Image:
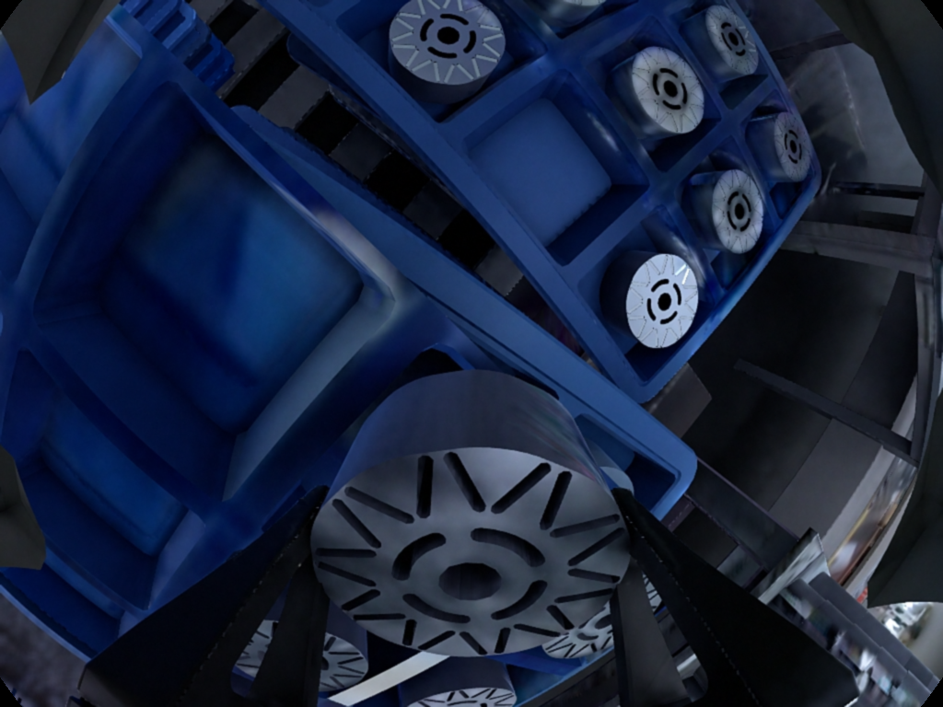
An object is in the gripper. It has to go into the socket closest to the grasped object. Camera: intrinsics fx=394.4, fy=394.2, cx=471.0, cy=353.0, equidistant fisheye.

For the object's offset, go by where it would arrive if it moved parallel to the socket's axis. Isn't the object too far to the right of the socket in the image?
Yes
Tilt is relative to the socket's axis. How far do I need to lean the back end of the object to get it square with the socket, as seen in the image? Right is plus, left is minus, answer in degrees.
11.8°
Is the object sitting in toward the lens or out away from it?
in
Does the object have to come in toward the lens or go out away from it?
out
